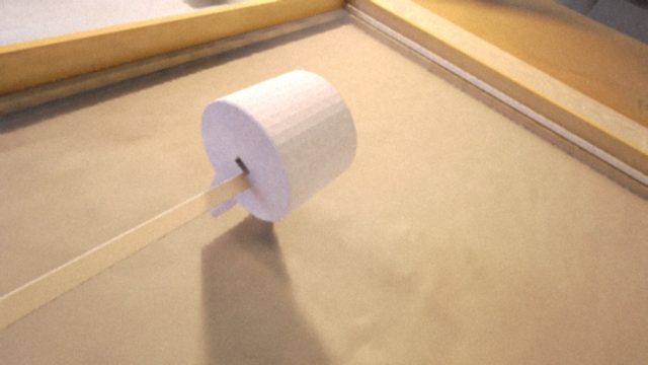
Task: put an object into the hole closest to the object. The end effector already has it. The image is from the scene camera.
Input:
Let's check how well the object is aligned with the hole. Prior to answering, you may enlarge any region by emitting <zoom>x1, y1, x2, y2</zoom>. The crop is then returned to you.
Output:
<zoom>170, 110, 280, 220</zoom>
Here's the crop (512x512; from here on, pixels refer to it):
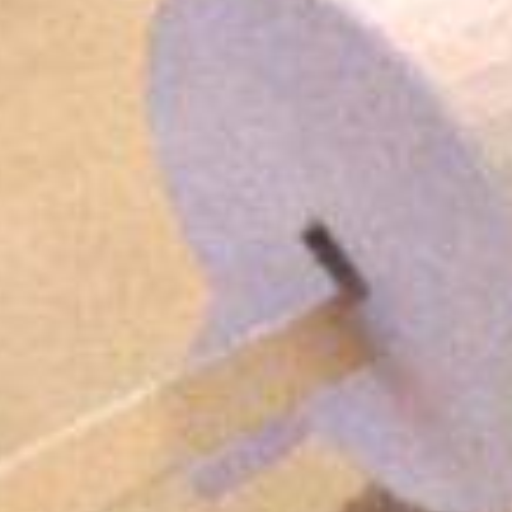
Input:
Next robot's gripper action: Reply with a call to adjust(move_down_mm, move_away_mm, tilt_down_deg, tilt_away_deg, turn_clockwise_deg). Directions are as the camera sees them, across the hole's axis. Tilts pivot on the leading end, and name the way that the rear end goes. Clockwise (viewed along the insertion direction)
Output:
adjust(-4.8, -2.7, 1, 8, -10)
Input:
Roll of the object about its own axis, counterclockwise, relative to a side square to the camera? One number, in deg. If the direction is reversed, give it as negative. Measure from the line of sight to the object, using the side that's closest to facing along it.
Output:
0
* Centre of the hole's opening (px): (335, 262)
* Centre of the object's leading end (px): (350, 327)
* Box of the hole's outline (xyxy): [298, 212, 372, 311]
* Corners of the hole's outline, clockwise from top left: (313, 212), (372, 291), (355, 311), (298, 234)
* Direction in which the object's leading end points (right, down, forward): [0.56, -0.43, 0.71]
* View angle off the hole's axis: 63 deg
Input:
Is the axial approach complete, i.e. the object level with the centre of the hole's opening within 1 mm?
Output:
Yes
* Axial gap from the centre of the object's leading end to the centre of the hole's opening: 0.05 cm
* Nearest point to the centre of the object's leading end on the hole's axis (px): (330, 265)
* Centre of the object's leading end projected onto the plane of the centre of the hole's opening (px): (355, 324)
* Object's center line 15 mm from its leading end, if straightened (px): (185, 426)
